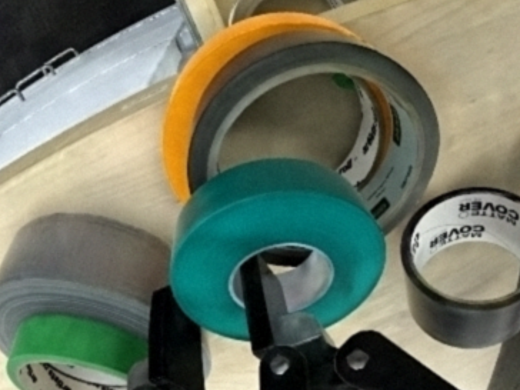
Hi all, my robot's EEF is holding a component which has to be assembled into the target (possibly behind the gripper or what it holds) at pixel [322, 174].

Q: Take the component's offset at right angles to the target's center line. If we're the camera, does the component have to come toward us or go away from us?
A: toward us

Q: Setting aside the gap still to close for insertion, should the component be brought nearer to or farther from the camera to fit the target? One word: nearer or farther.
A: nearer

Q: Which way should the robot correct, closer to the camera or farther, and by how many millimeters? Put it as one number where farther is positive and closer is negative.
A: -18.0 mm

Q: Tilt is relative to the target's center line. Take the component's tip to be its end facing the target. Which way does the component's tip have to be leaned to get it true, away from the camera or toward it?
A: Toward

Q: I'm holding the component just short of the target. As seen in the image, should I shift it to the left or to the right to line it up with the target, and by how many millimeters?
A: To the right, 24.8 mm

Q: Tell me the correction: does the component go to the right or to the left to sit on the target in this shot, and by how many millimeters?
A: To the right, 24.8 millimeters

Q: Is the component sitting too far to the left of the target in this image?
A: Yes
